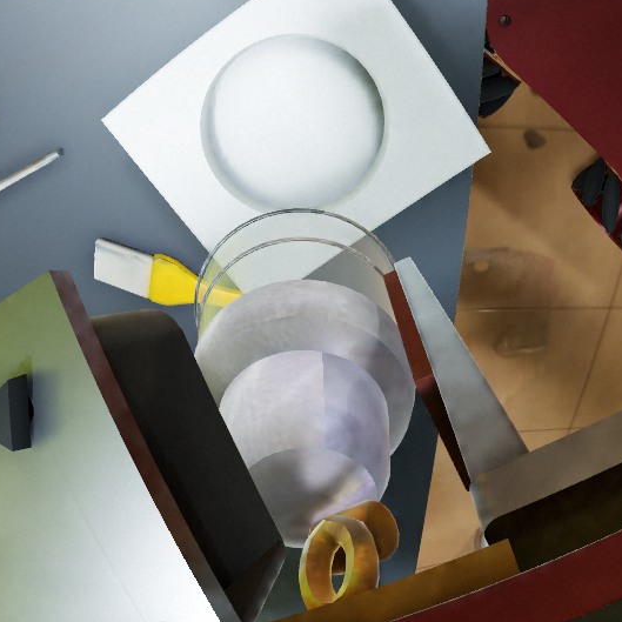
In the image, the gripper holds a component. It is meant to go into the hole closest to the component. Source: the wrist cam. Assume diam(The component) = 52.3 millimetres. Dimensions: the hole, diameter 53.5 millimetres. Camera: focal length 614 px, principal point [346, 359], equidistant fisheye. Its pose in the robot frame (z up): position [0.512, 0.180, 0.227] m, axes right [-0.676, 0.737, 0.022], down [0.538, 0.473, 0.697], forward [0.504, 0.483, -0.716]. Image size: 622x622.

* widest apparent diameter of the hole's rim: 190 px
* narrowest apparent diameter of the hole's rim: 184 px
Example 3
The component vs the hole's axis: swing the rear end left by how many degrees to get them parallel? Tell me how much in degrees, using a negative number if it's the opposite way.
1
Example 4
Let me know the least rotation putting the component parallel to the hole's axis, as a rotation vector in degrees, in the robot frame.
[4, -3, 1]
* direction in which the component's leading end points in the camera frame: [-0.08, -0.53, 0.85]
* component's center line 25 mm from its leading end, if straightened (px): [298, 351]
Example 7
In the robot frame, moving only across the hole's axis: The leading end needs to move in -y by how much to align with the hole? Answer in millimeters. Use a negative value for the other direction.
27.2
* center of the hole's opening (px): [294, 127]
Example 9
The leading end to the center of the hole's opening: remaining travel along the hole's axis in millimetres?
Hard to tell from nearly end-on: about 26 to 45 mm. A side view would help.
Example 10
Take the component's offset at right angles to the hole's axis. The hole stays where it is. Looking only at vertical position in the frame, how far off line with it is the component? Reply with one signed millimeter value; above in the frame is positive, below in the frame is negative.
-41.4 mm
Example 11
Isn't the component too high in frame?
No
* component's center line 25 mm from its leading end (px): [301, 361]
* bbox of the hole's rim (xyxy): [199, 33, 389, 218]
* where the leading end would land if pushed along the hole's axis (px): [301, 265]
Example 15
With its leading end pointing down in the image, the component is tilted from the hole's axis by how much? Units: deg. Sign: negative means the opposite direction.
-5
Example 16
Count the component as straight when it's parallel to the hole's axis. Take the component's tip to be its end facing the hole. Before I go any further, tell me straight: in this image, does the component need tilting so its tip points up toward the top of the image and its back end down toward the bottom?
No
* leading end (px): [299, 307]
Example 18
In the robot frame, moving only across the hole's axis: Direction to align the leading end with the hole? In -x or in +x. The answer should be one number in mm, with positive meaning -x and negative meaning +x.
28.6
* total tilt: 5°
